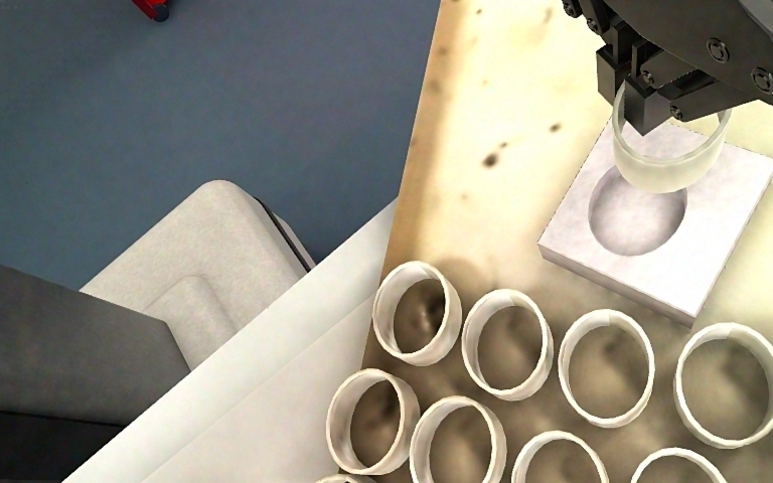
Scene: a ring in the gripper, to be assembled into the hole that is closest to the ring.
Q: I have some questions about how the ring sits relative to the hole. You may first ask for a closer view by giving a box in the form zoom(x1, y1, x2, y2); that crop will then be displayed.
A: zoom(513, 50, 773, 310)
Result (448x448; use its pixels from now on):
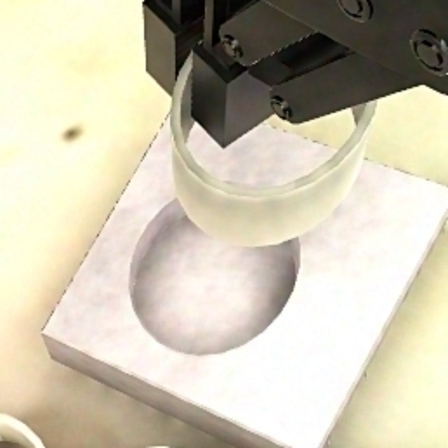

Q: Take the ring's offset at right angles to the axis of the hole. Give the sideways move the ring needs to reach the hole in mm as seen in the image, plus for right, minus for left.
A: -8 mm

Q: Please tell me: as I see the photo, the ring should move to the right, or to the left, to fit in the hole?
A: To the left

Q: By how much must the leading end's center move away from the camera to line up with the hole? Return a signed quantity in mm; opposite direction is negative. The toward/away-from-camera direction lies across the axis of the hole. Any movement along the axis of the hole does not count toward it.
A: -7

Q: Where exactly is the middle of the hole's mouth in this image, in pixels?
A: (212, 266)

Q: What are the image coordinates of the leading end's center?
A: (267, 151)

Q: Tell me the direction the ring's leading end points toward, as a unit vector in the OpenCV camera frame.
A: [0.34, 0.34, 0.88]

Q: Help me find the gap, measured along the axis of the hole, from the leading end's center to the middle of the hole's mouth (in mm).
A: 32

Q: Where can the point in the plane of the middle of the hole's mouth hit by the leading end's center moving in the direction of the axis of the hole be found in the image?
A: (258, 232)

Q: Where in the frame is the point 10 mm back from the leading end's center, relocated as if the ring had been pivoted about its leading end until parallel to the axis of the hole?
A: (270, 120)
